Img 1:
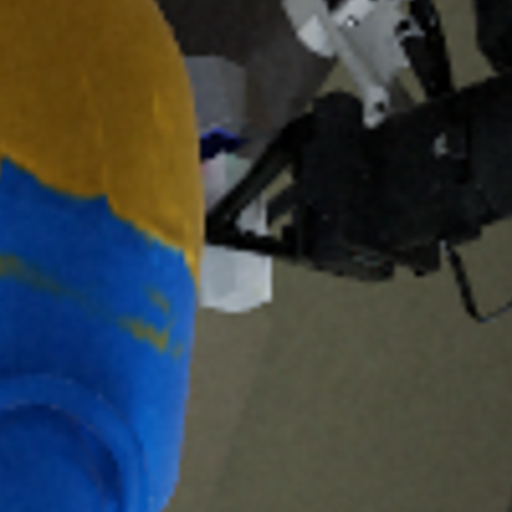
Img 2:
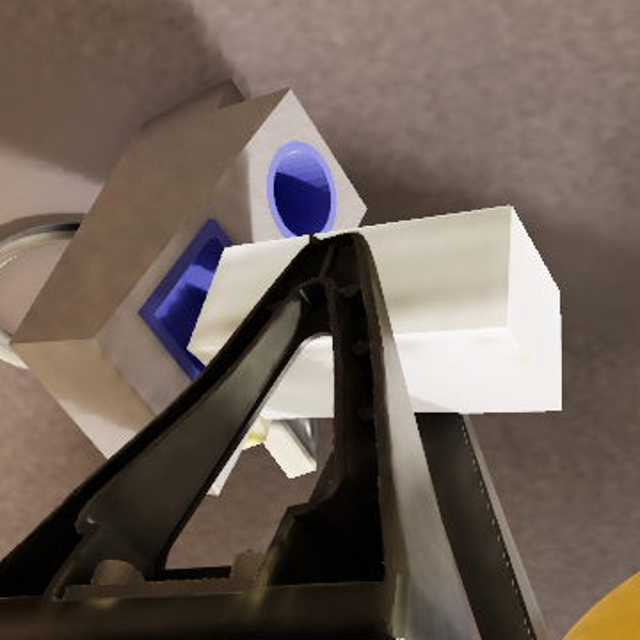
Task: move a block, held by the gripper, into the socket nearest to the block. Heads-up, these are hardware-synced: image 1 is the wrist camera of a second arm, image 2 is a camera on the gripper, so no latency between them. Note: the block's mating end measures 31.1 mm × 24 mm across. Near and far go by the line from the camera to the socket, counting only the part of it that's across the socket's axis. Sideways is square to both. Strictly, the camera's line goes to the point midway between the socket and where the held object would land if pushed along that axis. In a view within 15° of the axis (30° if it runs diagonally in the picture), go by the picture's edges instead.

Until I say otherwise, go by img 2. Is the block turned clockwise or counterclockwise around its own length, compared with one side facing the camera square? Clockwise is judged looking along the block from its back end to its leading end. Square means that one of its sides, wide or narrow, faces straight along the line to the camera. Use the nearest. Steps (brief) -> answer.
Across its leading end, its midline runs from [227, 385] to [261, 281]
Square to the camera, that would run from [245, 391] to [245, 273]
So it's rolled about 30° clockwise
Answer: clockwise
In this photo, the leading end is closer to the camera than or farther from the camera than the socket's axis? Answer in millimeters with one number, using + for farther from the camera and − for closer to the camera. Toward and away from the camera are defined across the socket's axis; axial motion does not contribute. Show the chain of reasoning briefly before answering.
Img 2: leading end at [245, 330], socket at [222, 320]
Img 1: leading end at [224, 167], socket at [210, 147]
Let g be the gap along the axis, d the offset away from img 2's camera, and s the offset downward in img 2
s ≈ 2.4 mm
In img 2 it looks 4.9 mm out along the axis: 0.68 g + 0.73 d - 0.01 s = 4.9
In img 1 it looks 11.5 mm out along the axis: 0.95 g - 0.11 d - 0.3 s = 11.5
Solving: g = 12.3 mm, d = -4.7 mm
Answer: -4.7
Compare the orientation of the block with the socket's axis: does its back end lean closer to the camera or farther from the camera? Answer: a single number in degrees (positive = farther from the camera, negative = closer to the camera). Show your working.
Leading end at [245, 330]
50 mm back along its center line: [457, 318]
If it were straight, that would be at [438, 317]
The difference has a component of 21.1 px farther from the camera
At about 2.76 px/mm, that's 21.1 / 2.76 = 7.6 mm
Its back end leans asin(7.6 / 50) = 9° that way, so its leading end points closer to the camera
Answer: 9
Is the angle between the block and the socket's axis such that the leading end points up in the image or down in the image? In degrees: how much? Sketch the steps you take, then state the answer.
Leading end at [245, 330]
50 mm back along its center line: [457, 318]
If it were straight, that would be at [438, 317]
The difference has a component of 2.3 px down in the image
At about 5.81 px/mm, that's 2.3 / 5.81 = 0.4 mm
Its back end leans asin(0.4 / 50) = 0° that way
Answer: 0 deg
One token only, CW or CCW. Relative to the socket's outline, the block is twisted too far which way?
CCW
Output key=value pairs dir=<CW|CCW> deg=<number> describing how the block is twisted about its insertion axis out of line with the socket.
dir=CCW deg=13
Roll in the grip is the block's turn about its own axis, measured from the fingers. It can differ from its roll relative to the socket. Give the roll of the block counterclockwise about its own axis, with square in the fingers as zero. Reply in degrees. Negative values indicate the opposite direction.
6
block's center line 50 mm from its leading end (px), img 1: [230, 267]
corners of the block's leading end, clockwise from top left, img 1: [188, 170], [222, 152], [260, 164], [227, 181]
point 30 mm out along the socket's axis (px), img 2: [319, 313]
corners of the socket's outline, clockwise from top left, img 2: [213, 233], [280, 326], [232, 414], [154, 314]
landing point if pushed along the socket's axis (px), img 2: [207, 333]
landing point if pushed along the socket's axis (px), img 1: [219, 143]
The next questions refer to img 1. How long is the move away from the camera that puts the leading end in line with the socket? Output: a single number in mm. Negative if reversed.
0.5
